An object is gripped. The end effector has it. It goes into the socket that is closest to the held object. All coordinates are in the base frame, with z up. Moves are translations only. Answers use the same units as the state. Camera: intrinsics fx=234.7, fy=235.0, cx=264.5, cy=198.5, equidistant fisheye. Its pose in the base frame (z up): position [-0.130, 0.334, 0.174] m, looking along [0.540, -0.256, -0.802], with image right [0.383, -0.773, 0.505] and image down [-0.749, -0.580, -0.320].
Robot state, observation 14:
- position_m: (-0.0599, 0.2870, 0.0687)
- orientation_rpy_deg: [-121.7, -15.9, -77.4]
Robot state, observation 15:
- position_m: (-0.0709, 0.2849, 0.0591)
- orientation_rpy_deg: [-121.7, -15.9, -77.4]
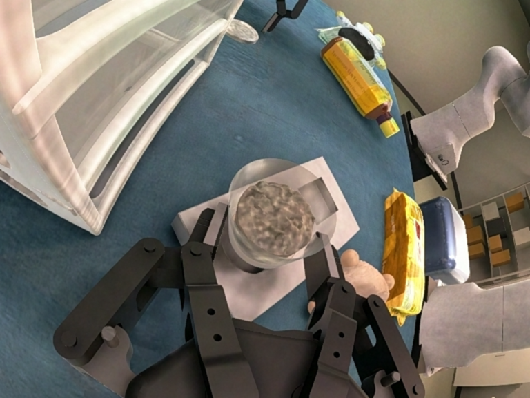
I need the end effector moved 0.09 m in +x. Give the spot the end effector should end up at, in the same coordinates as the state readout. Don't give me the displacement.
(0.0191, 0.2849, 0.0591)
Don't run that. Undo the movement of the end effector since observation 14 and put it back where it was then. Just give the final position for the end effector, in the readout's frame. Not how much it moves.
(-0.0599, 0.2870, 0.0687)
